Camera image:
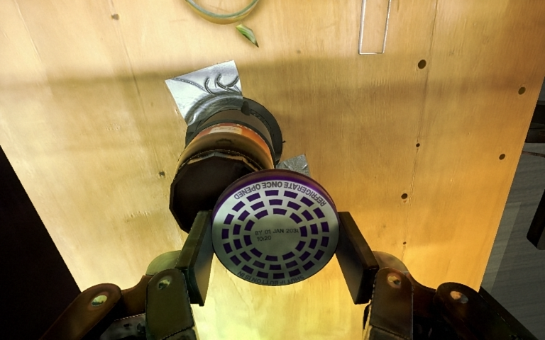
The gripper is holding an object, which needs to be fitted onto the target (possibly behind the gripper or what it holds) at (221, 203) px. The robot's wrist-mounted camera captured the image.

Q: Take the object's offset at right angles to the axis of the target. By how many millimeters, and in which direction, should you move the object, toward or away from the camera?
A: 2.4 mm toward the camera
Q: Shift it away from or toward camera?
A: Toward
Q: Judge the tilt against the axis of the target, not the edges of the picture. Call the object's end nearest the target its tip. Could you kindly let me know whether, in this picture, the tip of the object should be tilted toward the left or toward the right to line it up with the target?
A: The tip should be tilted toward the left.
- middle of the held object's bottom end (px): (275, 226)
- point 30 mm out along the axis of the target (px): (214, 235)
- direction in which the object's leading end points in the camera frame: [-0.02, -0.37, 0.93]
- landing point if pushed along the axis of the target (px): (271, 207)
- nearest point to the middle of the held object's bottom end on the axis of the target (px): (217, 223)
